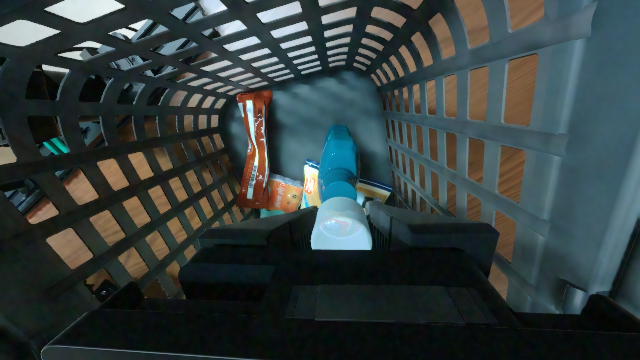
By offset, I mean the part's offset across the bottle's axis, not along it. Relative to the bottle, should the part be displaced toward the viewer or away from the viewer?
Toward the viewer

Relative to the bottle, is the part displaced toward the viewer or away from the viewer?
Away from the viewer
